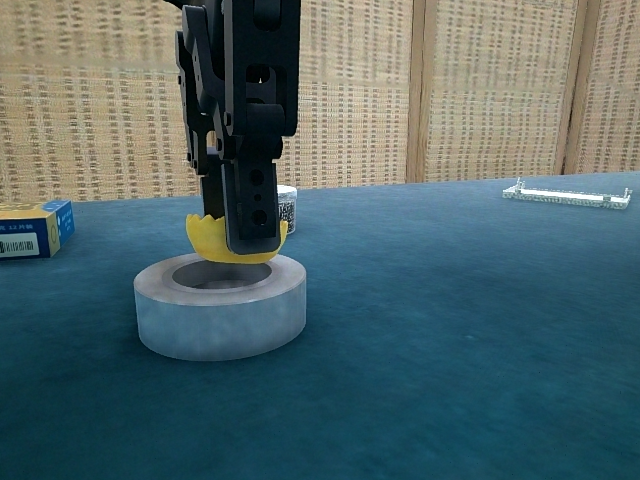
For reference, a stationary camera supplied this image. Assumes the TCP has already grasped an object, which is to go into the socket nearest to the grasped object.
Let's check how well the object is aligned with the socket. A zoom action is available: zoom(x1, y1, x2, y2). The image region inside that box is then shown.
zoom(140, 160, 380, 400)
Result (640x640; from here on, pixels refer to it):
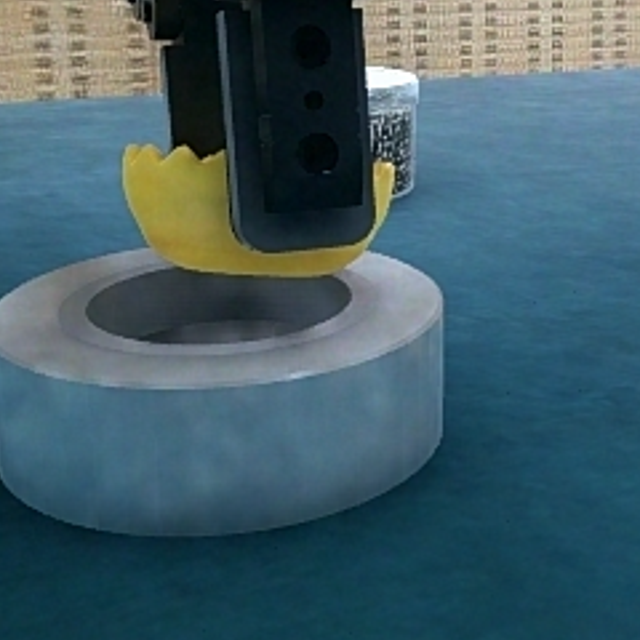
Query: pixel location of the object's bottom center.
(255, 270)
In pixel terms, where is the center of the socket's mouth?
(221, 298)
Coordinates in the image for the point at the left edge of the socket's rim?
(86, 306)
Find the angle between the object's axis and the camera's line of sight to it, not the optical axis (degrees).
86.5
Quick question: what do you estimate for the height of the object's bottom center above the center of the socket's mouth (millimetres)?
5.6
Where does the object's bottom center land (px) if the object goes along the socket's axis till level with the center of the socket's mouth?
(256, 300)
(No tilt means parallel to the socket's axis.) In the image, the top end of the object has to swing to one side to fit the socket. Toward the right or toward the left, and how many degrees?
Toward the left, 5.8°
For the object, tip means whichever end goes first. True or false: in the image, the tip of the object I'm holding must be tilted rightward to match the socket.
True
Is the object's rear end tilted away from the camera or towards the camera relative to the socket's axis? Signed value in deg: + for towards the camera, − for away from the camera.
-13.5
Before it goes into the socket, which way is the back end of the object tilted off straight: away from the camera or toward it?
The back end is tilted 13.5° away from the camera.
